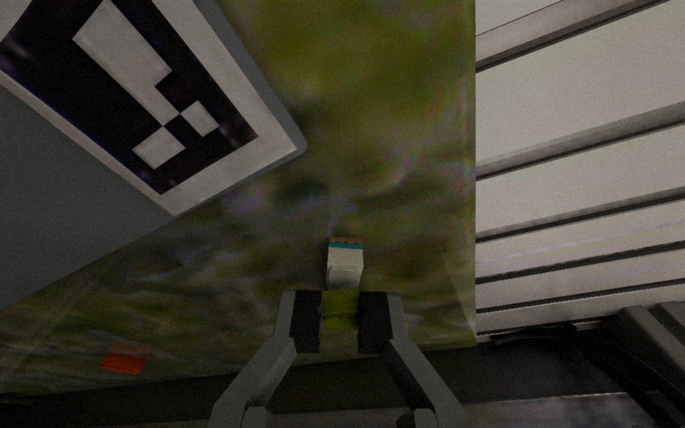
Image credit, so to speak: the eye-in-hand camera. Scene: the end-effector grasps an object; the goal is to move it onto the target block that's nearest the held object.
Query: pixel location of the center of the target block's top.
(342, 284)
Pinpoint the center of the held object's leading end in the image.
(343, 298)
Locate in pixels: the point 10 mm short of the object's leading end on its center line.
(343, 321)
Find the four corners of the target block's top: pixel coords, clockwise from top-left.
(329, 269), (361, 271), (354, 297), (326, 295)
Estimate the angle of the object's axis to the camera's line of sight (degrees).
63.2°
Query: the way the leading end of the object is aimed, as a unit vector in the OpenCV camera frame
[0.00, -0.69, 0.73]
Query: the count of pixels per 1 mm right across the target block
2.2
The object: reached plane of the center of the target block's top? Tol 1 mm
No
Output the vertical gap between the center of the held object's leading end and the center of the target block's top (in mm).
7.0 mm
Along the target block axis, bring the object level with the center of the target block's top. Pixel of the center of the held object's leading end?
(343, 283)
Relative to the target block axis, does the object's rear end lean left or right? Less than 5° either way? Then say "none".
none
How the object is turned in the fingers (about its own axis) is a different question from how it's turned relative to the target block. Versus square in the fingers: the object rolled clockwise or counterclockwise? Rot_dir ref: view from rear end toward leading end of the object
Counterclockwise
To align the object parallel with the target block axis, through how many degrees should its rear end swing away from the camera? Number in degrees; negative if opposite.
-2.3
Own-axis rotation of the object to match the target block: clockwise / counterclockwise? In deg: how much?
Clockwise, 19.6°
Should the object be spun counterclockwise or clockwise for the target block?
Clockwise
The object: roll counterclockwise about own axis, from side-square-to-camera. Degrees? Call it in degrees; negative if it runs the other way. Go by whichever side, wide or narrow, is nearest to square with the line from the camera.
+14.0
